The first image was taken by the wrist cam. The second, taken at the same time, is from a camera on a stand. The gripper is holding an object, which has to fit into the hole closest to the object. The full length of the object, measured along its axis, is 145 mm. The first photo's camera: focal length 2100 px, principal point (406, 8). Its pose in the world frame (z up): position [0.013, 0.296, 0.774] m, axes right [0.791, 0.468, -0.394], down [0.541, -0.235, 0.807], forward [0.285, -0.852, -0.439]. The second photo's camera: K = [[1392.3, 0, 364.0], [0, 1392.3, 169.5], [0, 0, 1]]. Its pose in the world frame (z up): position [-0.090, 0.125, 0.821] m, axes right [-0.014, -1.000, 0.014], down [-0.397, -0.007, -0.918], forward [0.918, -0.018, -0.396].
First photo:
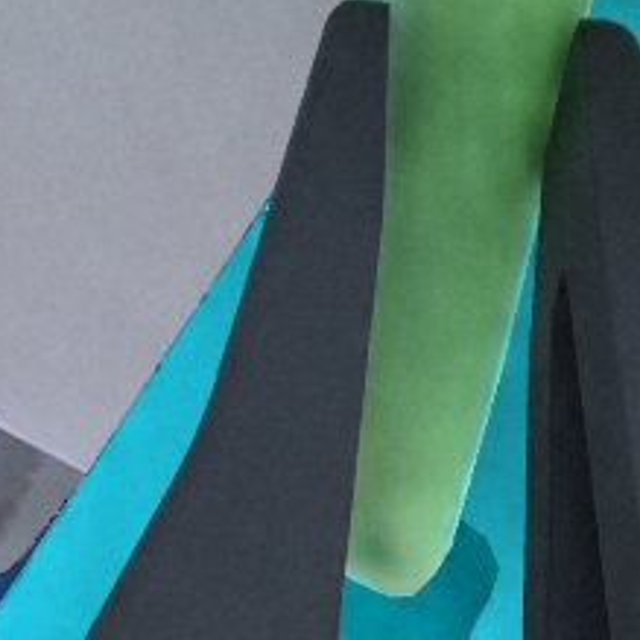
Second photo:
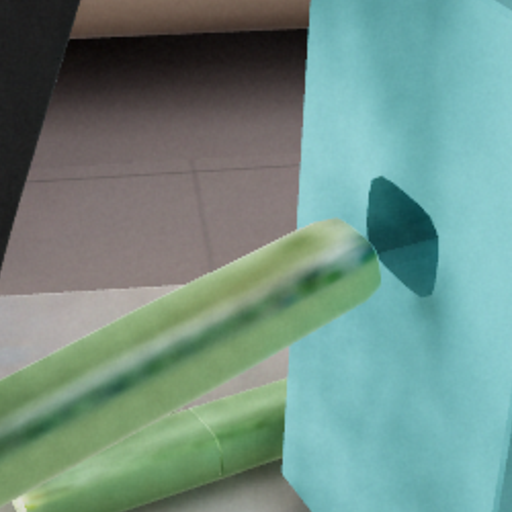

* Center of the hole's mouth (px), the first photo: (388, 567)
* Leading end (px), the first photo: (370, 544)
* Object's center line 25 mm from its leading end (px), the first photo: (397, 398)
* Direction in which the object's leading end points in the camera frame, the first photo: [-0.10, 0.67, 0.74]
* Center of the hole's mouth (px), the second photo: (401, 236)
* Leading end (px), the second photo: (362, 249)
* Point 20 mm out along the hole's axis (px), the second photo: (282, 267)
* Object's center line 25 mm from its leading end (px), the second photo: (212, 329)
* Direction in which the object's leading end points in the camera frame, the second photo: [0.83, -0.42, 0.37]
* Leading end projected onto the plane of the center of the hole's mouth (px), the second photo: (406, 237)
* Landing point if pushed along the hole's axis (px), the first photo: (372, 565)
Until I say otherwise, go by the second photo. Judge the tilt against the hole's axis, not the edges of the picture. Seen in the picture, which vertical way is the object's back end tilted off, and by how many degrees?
Down, 12°
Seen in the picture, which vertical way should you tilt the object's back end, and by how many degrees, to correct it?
Up, 12°
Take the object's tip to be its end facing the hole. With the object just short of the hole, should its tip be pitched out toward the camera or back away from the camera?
Back away from the camera
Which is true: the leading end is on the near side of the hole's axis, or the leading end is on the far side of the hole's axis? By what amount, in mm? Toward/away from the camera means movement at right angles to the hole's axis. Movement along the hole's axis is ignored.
1 mm to the near side
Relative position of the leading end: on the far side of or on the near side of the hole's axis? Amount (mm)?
1 mm to the near side
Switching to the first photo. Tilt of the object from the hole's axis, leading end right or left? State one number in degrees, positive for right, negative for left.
-6
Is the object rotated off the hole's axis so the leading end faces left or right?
Left
